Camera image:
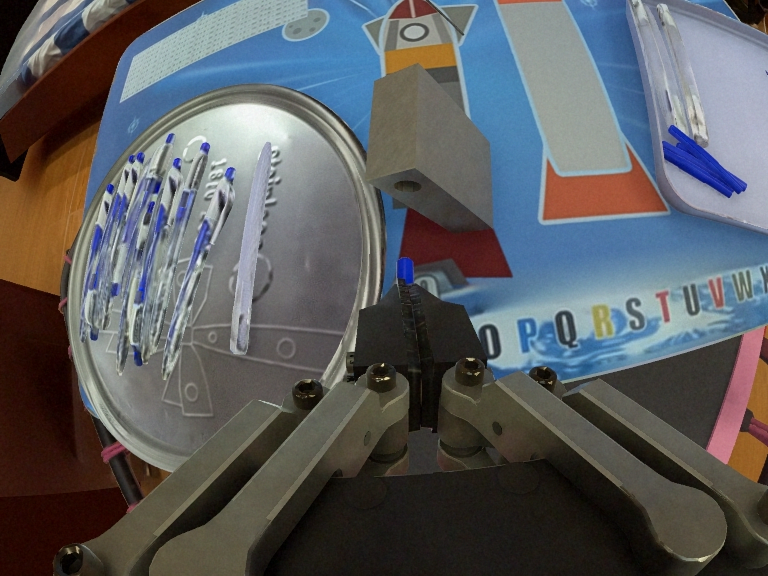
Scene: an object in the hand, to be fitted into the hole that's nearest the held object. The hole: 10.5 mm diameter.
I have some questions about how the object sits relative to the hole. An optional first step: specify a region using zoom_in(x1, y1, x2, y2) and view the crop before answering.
zoom_in(300, 130, 480, 310)
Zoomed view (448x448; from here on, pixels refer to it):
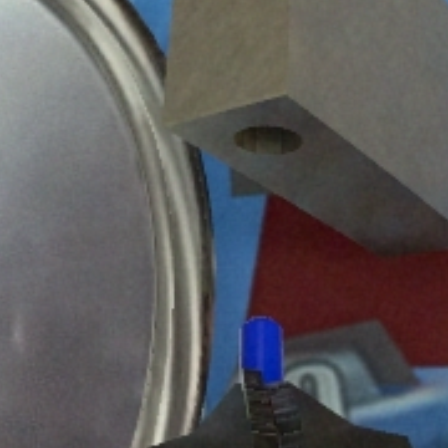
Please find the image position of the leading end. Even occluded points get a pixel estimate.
(260, 321)
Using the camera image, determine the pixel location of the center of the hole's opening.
(268, 140)
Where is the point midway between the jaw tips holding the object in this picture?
(260, 395)
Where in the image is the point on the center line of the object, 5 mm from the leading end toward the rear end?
(261, 353)
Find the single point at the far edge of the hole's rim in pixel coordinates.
(267, 154)
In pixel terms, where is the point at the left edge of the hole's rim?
(232, 139)
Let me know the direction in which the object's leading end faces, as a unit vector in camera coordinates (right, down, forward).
[0.01, -0.94, 0.33]
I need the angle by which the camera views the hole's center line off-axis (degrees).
65°
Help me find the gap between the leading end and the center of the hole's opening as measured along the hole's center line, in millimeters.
27.7 mm
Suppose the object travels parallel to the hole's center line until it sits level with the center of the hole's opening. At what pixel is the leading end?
(269, 146)
